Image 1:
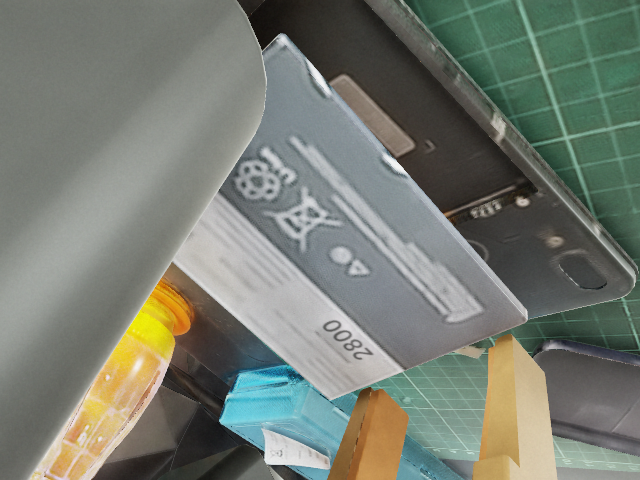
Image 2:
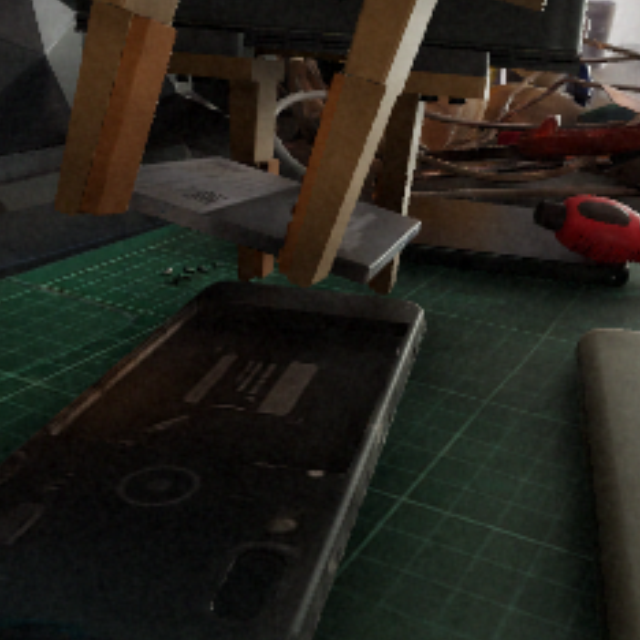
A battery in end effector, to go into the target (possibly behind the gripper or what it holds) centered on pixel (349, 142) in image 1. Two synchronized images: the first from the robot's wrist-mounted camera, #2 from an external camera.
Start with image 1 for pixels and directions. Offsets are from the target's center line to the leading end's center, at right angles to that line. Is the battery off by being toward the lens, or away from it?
Toward the lens, 3.0 mm.

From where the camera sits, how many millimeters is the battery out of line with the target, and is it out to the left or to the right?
1.0 mm, to the right

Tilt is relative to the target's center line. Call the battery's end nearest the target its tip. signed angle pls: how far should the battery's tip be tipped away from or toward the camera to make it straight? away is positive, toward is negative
-14°
